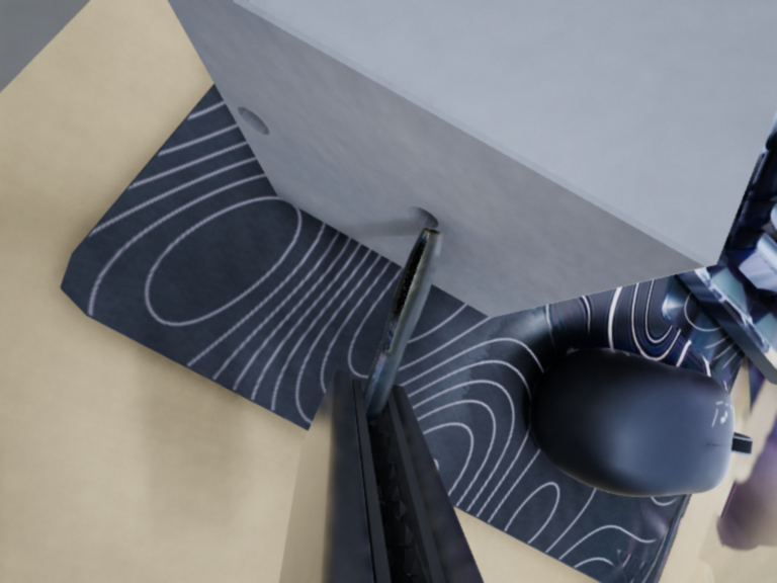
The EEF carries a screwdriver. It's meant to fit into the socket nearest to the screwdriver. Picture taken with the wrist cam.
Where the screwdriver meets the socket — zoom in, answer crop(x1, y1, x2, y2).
crop(330, 180, 510, 360)
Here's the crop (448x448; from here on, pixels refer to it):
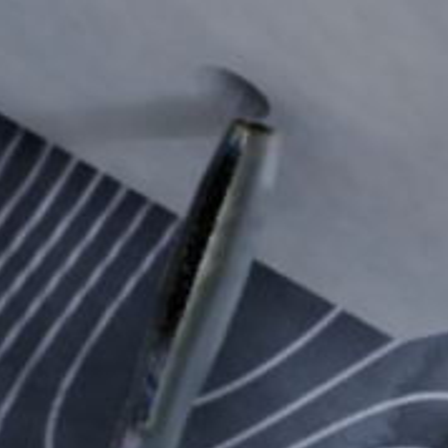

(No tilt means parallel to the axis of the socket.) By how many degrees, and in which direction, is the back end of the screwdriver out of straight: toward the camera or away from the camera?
14°, away from the camera

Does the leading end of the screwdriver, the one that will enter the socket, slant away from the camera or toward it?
toward

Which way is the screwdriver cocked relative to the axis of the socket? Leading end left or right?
Left
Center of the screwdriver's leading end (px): (257, 127)

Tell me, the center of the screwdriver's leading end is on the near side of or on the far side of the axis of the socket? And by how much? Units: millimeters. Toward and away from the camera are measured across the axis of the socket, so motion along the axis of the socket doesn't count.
0.8 mm to the near side

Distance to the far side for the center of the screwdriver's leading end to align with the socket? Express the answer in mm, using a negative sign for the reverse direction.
0.8
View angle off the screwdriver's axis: 82 degrees
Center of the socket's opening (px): (231, 92)
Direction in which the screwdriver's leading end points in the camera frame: [0.34, -0.94, -0.06]
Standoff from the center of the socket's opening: 2.0 mm
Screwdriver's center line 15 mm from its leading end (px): (199, 285)
